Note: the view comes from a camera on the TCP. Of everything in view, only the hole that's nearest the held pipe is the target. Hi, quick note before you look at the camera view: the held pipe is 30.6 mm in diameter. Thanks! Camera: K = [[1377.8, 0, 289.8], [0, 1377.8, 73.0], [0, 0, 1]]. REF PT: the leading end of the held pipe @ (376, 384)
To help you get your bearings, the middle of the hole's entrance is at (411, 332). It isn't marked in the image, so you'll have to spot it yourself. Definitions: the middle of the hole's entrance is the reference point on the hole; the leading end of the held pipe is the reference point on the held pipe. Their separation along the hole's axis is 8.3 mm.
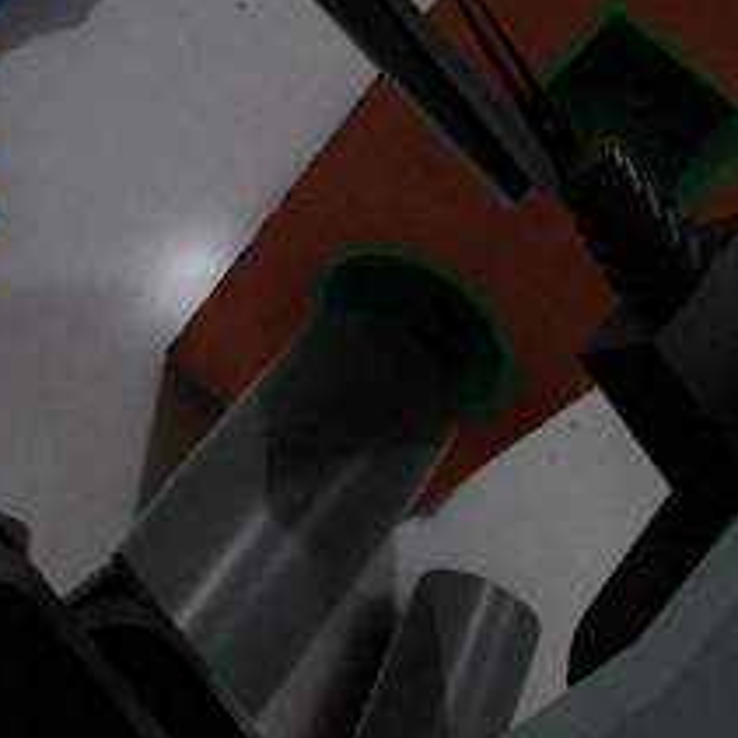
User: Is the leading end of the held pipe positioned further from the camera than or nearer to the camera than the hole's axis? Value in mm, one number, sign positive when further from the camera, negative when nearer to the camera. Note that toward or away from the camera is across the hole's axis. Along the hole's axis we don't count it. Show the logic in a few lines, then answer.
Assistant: Leading end at (376, 384), hole at (411, 332)
Gap along the axis ≈ 8.3 mm
Pushed straight in, it lands at (400, 349)
Its miss has a component of 20.9 px further from the camera
Scale that way ≈ 3.56 px/mm
Offset = 20.9 / 3.56 = 5.9 mm
Answer: 5.9
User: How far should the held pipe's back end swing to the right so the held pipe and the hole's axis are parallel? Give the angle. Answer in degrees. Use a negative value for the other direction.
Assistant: 3
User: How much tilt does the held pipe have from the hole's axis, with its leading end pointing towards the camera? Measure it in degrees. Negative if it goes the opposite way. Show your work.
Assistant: Leading end at (376, 384)
50 mm back along its center line: (202, 611)
If it were straight, that would be at (208, 637)
The difference has a component of 14.8 px nearer to the camera
At about 2.94 px/mm, that's 14.8 / 2.94 = 5.0 mm
Its back end leans asin(5.0 / 50) = 6° that way, so its leading end points further from the camera
Answer: -6
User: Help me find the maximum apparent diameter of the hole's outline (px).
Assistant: 201 px
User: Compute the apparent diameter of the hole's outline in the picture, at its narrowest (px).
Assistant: 117 px
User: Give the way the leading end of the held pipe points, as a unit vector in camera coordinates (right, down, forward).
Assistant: [0.52, -0.46, 0.72]
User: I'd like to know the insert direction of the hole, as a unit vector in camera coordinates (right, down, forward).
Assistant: [0.51, -0.55, 0.66]
